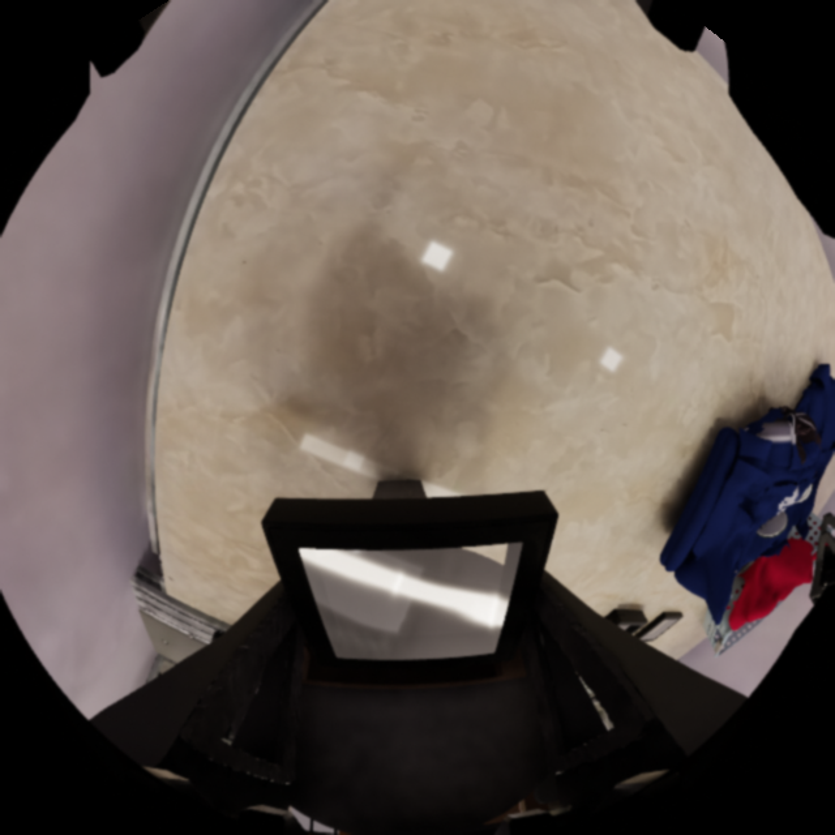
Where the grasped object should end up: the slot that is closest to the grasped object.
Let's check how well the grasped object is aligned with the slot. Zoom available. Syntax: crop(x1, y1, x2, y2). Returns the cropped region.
crop(170, 370, 610, 810)
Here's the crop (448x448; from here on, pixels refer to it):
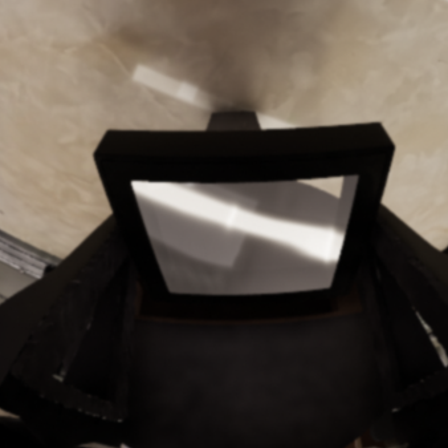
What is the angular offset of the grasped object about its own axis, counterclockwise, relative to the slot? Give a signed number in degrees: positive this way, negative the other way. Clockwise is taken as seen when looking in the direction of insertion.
0
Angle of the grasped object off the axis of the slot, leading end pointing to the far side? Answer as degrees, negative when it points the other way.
-5
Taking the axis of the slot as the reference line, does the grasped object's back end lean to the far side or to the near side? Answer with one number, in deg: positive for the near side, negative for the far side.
-5
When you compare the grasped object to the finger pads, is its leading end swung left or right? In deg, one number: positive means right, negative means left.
0
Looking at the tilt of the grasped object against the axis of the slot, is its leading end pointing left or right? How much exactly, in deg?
left, 1°
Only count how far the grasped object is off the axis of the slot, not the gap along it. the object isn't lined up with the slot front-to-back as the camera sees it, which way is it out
back, away from the camera
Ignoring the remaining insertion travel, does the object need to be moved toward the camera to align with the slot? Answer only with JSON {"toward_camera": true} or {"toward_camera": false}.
{"toward_camera": true}
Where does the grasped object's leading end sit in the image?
[250, 292]
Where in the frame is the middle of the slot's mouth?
[232, 300]
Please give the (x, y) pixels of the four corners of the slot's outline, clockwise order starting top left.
[135, 277], [331, 274], [339, 311], [128, 313]
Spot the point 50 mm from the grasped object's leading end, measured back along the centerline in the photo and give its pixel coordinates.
[245, 202]
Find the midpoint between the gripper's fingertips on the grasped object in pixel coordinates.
[247, 226]
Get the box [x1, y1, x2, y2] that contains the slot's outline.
[128, 274, 339, 313]
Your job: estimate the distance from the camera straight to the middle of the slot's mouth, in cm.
13.4 cm
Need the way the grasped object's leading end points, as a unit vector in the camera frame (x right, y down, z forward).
[0.02, 0.94, 0.35]
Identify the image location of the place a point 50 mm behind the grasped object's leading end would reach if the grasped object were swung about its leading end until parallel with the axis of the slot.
[245, 215]
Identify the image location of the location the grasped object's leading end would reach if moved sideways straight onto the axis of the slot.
[231, 297]
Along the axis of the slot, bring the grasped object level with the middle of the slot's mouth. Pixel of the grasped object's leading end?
[250, 295]
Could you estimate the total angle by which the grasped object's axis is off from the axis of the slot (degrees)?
5°
